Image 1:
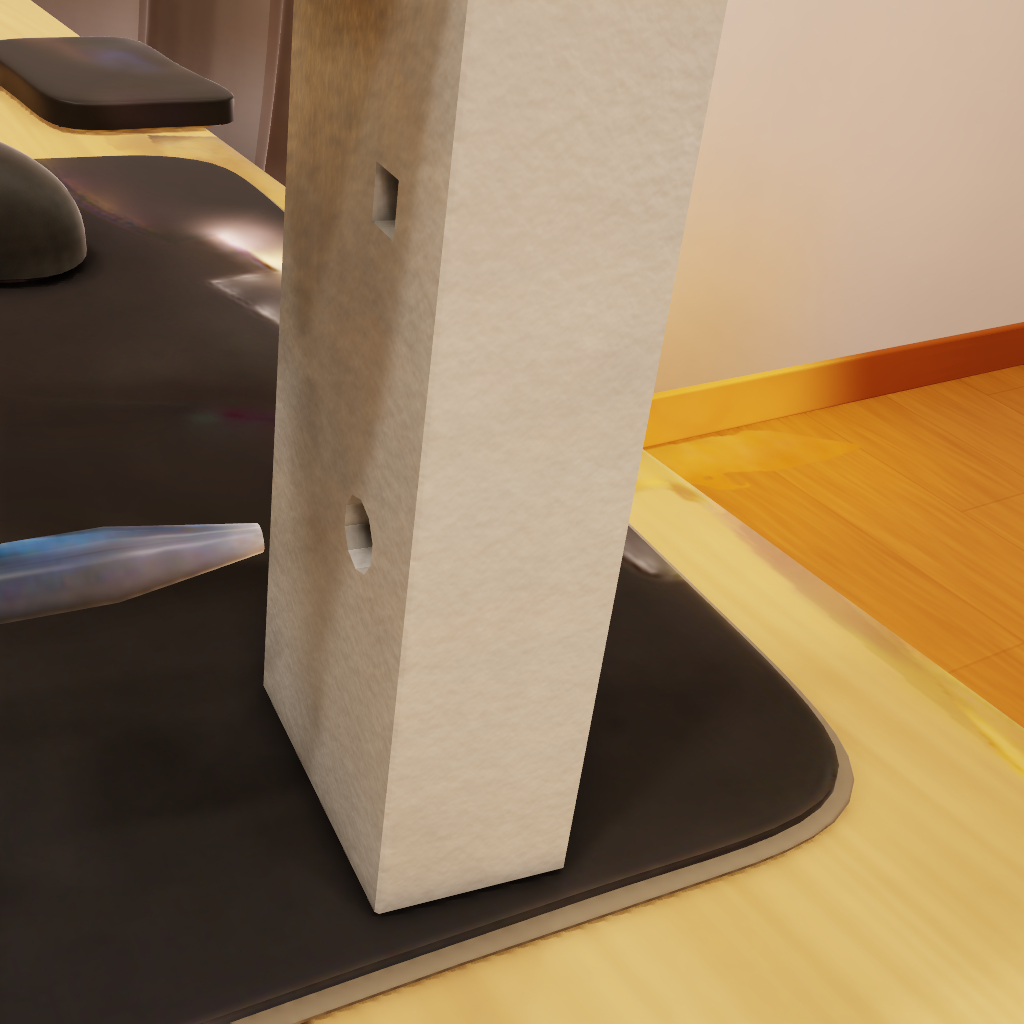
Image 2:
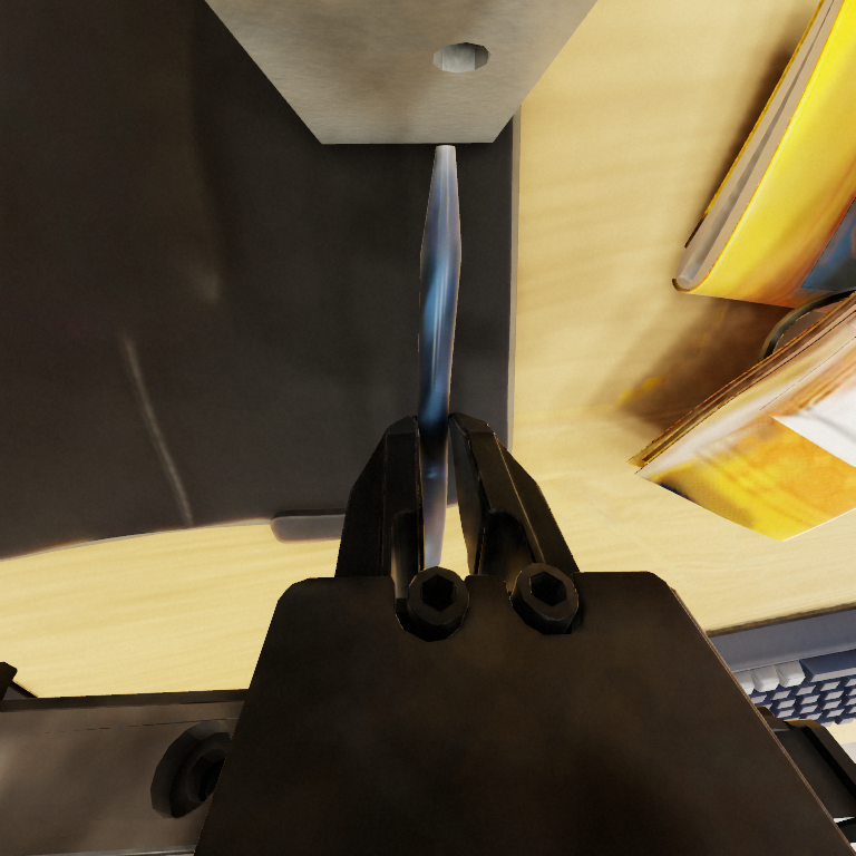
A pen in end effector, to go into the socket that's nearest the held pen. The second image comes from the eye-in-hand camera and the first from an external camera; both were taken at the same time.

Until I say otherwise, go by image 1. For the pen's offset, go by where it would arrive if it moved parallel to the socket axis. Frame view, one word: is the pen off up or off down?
up
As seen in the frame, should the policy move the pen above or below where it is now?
Below
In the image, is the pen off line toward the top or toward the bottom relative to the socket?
Toward the top
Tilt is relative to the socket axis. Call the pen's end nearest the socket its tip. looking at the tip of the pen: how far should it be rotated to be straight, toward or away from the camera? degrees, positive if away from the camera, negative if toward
+4°
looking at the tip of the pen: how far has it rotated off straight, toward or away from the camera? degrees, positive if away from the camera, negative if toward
-4°
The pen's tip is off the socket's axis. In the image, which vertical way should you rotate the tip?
Down
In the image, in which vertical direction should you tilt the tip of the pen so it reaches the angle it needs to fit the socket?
Down
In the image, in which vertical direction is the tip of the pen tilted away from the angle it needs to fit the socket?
Up
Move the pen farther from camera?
No
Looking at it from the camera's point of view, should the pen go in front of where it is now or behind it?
front
